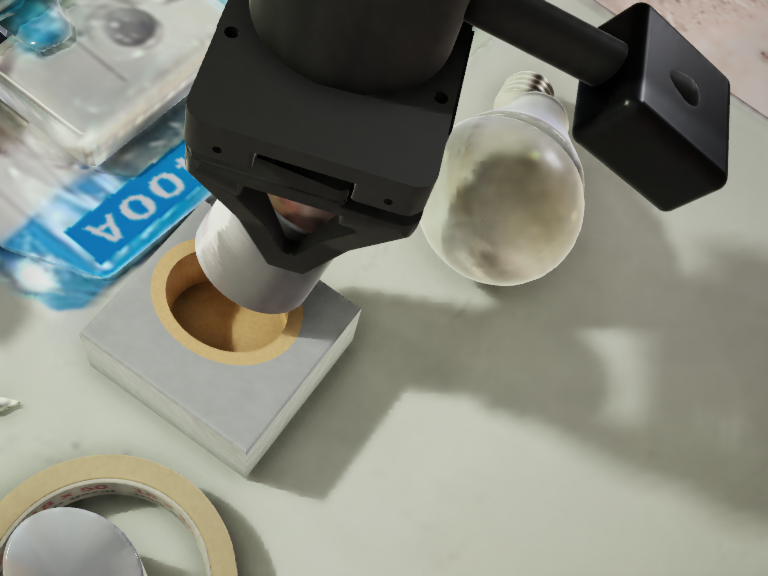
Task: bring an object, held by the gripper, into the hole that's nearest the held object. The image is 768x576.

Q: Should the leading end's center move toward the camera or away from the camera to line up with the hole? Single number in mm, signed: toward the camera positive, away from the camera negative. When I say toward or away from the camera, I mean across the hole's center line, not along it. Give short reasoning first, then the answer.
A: Leading end at (253, 261), hole at (227, 299)
Gap along the axis ≈ 15.4 mm
Pushed straight in, it lands at (252, 278)
Its miss has a component of 21.4 px away from the camera
Scale that way ≈ 2.27 px/mm
Offset = 21.4 / 2.27 = 9.4 mm
Answer: 9.4
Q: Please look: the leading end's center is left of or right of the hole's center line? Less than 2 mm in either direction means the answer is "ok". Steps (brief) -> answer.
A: Leading end at (253, 261), hole at (227, 299)
Gap along the axis ≈ 15.4 mm
Pushed straight in, it lands at (252, 278)
Its miss has a component of 25.1 px right
Scale that way ≈ 2.53 px/mm
Offset = 25.1 / 2.53 = 9.9 mm
Answer: right
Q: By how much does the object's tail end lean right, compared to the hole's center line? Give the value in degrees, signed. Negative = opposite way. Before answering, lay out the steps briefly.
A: Leading end at (253, 261)
30 mm back along its center line: (278, 226)
If it were straight, that would be at (254, 224)
The difference has a component of 23.7 px right
At about 2.77 px/mm, that's 23.7 / 2.77 = 8.6 mm
Its tail end leans asin(8.6 / 30) = 17° that way, so its leading end points left
Answer: 17
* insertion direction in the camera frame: [-0.13, 0.42, 0.90]
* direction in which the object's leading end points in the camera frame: [-0.41, 0.41, 0.82]
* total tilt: 17°
